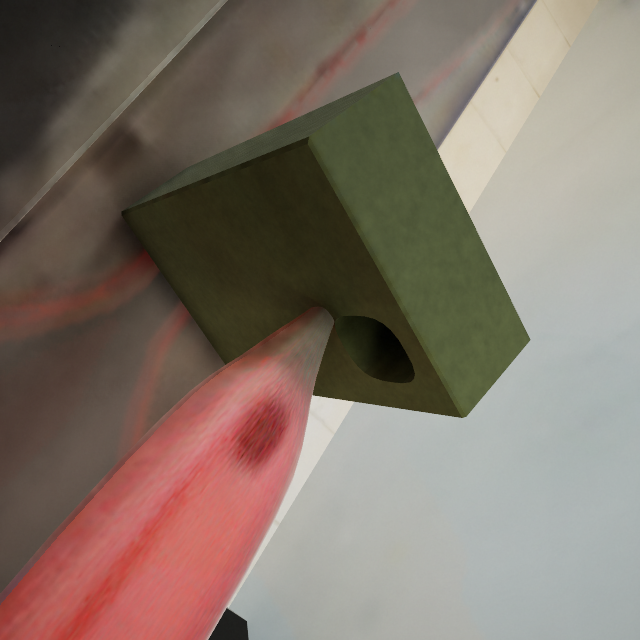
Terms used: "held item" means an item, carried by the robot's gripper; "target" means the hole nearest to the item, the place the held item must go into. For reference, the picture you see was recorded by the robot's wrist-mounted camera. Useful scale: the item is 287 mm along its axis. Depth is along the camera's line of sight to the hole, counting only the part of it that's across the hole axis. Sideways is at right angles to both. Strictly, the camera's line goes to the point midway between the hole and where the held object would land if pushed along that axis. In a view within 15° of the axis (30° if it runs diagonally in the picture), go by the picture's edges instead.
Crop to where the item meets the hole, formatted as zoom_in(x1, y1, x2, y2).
zoom_in(130, 180, 480, 530)
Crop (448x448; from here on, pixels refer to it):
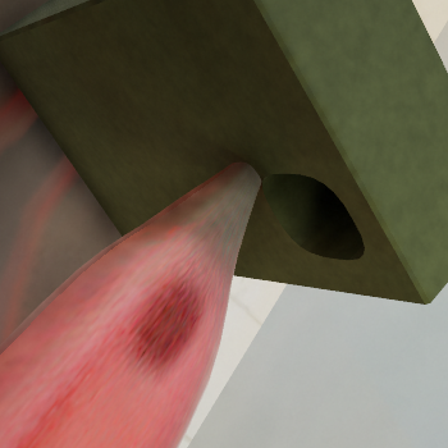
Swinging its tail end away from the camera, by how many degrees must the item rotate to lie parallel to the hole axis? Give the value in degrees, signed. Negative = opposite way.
6
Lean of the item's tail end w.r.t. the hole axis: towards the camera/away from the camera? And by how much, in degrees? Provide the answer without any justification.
Towards, 6°
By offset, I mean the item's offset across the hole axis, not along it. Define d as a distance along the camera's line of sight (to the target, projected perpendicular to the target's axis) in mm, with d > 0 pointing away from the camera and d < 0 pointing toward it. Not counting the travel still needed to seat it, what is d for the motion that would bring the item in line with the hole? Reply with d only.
-3.7
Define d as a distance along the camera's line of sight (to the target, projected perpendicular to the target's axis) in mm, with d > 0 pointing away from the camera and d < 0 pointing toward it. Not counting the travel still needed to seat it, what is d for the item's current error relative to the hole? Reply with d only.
3.7
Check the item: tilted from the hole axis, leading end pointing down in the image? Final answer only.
No
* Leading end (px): (245, 173)
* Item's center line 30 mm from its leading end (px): (100, 358)
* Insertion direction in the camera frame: [0.65, -0.60, 0.46]
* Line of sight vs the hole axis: 61°
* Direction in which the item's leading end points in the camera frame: [0.51, -0.66, 0.55]
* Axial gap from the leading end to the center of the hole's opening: 0.5 mm
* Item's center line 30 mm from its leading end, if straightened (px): (66, 337)
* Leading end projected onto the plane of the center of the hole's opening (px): (247, 171)
